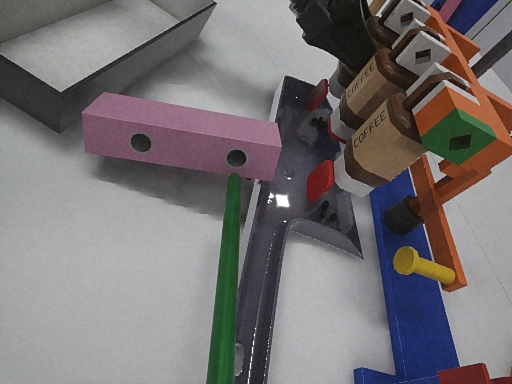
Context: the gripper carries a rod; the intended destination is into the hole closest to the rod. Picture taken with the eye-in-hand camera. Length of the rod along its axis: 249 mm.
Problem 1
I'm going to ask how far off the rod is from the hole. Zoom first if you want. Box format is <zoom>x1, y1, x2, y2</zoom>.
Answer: <zoom>180, 130, 280, 230</zoom>
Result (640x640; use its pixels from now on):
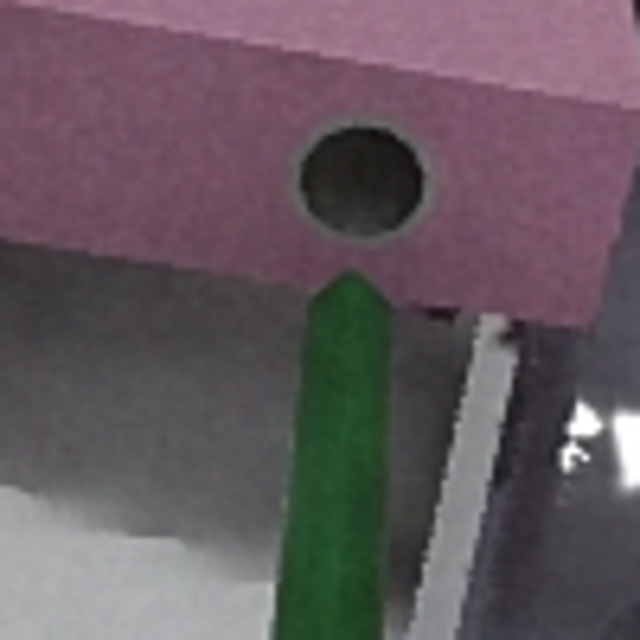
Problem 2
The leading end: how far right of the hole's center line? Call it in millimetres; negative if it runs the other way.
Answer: -0.6
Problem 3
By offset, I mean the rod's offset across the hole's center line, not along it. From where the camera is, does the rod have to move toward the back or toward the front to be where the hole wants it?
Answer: front
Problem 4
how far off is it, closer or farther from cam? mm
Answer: farther, 3.0 mm
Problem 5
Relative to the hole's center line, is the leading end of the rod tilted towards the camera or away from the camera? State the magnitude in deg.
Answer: 1° away
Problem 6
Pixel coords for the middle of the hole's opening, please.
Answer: (362, 182)
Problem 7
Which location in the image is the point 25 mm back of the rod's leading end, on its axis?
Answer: (342, 416)
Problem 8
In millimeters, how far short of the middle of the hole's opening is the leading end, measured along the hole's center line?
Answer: 16.0 mm
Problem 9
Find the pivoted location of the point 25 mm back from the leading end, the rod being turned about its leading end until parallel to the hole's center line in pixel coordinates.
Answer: (345, 420)
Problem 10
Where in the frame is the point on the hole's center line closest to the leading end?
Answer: (359, 256)
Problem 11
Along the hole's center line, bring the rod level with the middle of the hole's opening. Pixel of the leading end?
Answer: (355, 206)
